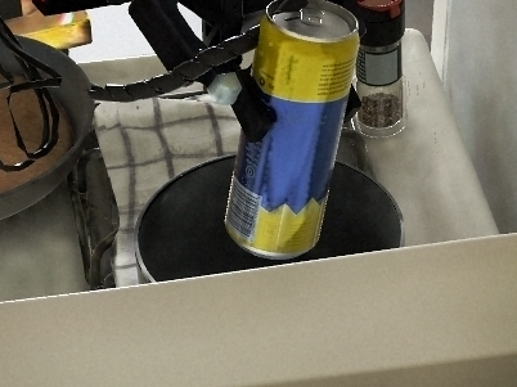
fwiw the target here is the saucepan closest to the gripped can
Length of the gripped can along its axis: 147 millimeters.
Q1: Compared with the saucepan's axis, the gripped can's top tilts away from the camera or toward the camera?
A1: Away
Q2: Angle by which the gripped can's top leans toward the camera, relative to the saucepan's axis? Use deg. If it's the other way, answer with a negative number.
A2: -9
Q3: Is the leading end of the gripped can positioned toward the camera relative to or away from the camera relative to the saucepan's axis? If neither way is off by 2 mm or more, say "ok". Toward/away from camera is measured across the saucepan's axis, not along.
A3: Toward
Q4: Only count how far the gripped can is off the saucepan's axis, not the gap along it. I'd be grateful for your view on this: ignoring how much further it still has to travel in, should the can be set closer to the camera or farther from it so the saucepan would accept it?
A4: farther
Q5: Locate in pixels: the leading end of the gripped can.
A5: (270, 238)
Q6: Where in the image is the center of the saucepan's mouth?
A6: (269, 231)
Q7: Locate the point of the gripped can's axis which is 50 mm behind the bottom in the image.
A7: (283, 167)
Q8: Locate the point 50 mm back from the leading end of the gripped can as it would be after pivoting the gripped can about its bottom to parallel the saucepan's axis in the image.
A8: (268, 173)
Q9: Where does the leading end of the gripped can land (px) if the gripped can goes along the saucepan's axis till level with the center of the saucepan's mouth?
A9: (270, 245)
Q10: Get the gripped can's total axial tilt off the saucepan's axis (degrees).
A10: 13 degrees
